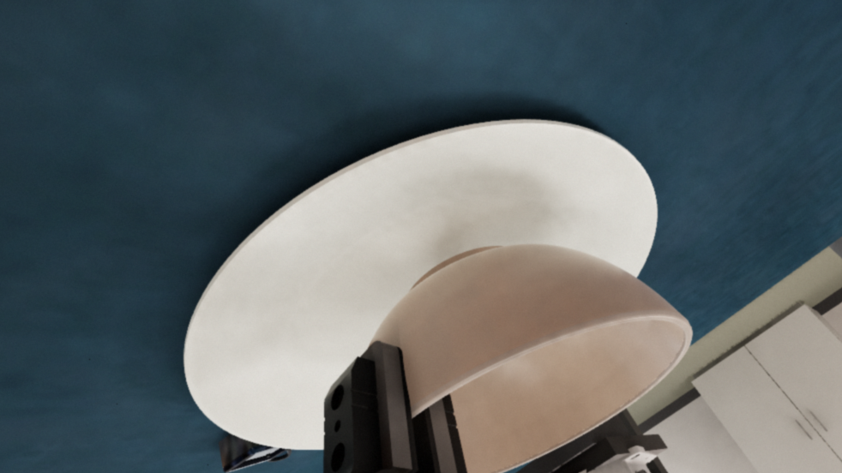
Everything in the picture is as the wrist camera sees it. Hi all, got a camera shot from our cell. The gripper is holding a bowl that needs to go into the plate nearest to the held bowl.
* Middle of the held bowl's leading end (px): (467, 293)
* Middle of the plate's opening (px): (450, 332)
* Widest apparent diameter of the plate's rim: 477 px
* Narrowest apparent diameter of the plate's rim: 249 px
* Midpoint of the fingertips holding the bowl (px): (389, 387)
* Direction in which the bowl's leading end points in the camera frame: [-0.38, -0.79, 0.49]
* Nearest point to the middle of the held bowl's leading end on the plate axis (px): (453, 339)
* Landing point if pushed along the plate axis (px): (464, 286)

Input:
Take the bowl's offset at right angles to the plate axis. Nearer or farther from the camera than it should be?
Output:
nearer

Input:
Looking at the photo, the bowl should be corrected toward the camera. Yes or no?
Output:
No

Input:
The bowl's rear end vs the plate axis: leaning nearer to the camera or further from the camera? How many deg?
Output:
Further, 1 degree

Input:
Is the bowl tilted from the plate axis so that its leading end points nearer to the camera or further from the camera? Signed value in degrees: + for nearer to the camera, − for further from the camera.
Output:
1

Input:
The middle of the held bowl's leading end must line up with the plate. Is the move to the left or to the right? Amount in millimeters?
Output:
Left, 14 mm

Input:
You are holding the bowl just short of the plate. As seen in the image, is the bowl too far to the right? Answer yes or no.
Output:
Yes

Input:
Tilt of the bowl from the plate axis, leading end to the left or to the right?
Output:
Right

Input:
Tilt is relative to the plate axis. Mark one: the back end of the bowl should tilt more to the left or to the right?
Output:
right
